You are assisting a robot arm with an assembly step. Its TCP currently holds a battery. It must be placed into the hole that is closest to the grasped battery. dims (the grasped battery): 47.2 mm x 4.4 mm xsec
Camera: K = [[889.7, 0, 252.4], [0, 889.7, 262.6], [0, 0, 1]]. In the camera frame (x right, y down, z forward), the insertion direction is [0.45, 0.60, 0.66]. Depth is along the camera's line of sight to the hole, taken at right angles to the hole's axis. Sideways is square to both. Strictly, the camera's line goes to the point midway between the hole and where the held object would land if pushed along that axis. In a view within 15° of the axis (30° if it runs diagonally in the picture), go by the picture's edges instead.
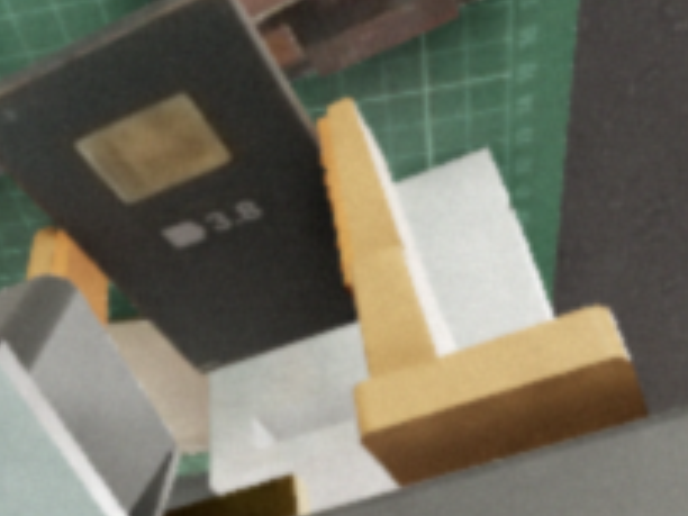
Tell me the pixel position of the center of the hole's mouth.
(356, 400)
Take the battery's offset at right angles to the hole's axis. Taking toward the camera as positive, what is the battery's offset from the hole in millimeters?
2.5 mm
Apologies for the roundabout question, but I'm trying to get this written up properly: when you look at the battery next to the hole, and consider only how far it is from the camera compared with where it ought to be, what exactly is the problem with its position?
It's too close to the camera
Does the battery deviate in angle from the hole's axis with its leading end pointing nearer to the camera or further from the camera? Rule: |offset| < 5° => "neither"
neither
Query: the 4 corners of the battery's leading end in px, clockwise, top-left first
(200, 359), (411, 288), (414, 305), (200, 376)
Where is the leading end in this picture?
(302, 334)
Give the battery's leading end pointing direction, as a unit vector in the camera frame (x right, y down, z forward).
[0.46, 0.60, 0.66]
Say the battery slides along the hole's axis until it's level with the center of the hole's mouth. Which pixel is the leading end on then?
(359, 409)
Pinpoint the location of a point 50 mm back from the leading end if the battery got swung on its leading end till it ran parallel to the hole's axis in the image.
(174, 166)
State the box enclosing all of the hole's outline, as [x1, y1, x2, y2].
[253, 348, 472, 449]
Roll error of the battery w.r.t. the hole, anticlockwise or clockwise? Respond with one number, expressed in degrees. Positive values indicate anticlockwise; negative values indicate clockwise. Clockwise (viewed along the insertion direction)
-1
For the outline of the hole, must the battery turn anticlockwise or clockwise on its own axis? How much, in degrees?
Anticlockwise, 1°
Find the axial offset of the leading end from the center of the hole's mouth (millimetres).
30.8 mm
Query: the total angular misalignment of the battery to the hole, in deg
1°
